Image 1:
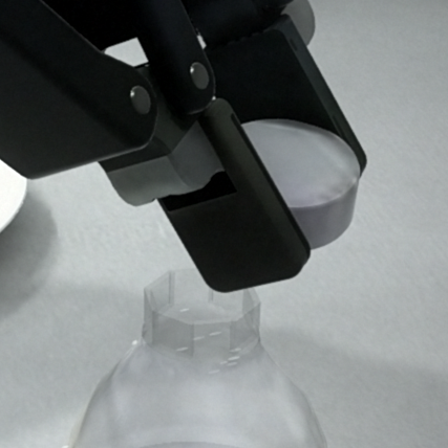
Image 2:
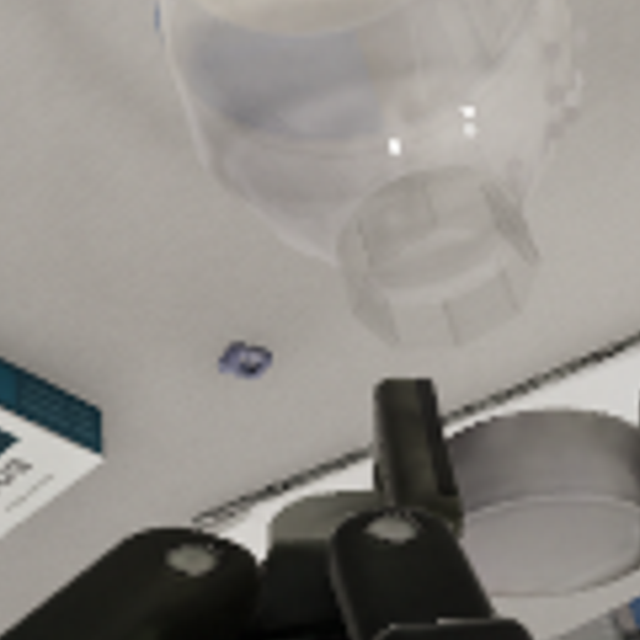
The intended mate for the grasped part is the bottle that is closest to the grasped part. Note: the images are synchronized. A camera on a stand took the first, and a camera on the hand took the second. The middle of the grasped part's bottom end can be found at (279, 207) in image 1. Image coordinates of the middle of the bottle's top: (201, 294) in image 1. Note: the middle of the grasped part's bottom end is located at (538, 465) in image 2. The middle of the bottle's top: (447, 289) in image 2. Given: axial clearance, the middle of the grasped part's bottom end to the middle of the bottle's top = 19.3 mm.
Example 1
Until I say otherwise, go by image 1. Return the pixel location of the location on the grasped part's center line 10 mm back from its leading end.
(284, 168)
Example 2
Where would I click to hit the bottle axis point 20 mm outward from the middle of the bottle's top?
(204, 208)
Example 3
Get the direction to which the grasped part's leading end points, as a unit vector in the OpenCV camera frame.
[-0.02, 0.78, 0.63]
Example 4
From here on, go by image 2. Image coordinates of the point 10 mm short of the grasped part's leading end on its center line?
(545, 538)
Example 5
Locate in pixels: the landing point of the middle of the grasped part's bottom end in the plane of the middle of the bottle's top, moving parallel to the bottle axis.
(499, 348)
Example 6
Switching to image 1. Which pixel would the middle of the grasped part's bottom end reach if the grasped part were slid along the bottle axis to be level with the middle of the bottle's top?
(274, 290)
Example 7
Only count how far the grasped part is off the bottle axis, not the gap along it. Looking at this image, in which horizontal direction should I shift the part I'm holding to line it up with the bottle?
To the left.
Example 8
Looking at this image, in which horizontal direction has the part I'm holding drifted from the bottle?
To the right.
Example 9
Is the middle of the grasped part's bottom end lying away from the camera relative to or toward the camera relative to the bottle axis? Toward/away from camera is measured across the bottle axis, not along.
away
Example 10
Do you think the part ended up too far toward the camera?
No
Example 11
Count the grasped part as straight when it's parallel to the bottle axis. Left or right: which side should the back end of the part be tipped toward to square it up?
Left
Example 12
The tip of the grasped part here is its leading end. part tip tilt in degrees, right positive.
-3
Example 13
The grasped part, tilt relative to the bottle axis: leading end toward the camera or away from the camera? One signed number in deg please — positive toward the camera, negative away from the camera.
-11
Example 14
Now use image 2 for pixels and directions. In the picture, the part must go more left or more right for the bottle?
More left
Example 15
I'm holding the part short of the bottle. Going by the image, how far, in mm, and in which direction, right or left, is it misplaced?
4 mm, right
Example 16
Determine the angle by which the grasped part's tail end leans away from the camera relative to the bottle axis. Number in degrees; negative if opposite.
4
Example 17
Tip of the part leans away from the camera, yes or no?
No
